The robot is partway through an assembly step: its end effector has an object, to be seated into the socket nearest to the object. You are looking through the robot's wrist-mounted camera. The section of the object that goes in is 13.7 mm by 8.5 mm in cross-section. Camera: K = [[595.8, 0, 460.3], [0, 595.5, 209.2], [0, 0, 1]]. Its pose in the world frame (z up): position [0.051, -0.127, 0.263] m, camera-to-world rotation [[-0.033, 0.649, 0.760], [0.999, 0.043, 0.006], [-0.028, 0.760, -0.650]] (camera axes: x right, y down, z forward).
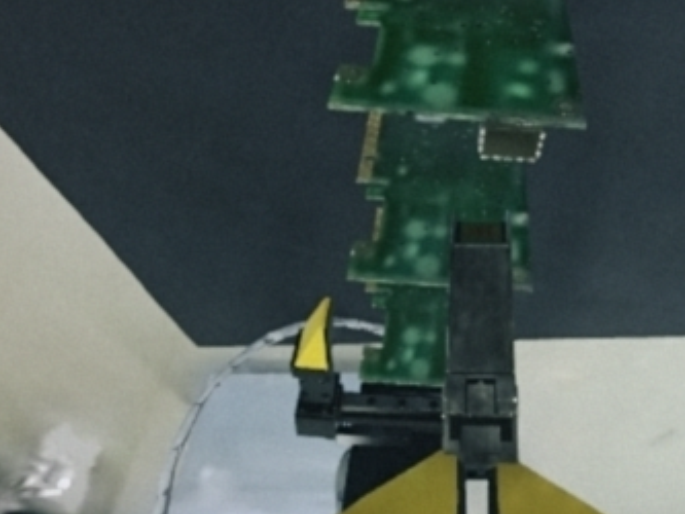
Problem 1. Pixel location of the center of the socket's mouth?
[510, 144]

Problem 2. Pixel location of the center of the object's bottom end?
[481, 218]

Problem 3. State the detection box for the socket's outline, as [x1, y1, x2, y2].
[481, 127, 542, 160]

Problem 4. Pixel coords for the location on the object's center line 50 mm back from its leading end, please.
[481, 435]

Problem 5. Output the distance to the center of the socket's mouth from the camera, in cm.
15.1 cm

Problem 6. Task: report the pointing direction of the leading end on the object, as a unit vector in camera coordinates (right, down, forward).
[0.02, -0.79, 0.61]

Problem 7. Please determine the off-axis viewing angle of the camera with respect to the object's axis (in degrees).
53°

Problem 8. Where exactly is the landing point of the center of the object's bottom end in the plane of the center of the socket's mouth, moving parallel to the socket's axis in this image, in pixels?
[481, 159]

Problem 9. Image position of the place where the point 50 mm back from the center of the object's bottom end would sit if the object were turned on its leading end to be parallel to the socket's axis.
[479, 430]

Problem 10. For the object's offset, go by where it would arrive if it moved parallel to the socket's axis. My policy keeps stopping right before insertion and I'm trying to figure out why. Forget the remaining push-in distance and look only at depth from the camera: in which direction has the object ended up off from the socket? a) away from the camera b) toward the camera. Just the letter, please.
a

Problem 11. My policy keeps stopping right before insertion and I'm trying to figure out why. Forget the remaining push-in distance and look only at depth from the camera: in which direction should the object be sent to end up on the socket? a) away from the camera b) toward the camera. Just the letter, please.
b

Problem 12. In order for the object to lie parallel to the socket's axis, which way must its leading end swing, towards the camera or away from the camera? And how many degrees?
away, 3°

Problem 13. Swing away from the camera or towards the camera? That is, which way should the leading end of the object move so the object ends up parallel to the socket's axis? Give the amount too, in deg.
away, 3°

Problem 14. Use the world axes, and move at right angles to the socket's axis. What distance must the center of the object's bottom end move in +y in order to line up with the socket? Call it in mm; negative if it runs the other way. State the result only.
7.0

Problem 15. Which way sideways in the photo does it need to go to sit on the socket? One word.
right

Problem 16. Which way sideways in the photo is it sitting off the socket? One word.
left

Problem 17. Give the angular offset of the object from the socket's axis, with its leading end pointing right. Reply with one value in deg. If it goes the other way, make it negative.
0

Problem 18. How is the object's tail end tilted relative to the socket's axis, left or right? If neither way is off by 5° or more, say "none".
none

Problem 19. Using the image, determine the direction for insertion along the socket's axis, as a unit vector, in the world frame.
[0.00, 0.00, -1.00]

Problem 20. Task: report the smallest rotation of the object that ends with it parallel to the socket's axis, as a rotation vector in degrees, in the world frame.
[1, -3, 0]

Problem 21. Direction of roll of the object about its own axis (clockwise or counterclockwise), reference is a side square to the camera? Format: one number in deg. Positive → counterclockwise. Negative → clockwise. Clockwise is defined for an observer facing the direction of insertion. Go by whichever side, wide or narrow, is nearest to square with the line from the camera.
1

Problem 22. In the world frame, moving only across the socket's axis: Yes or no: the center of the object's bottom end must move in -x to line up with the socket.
yes
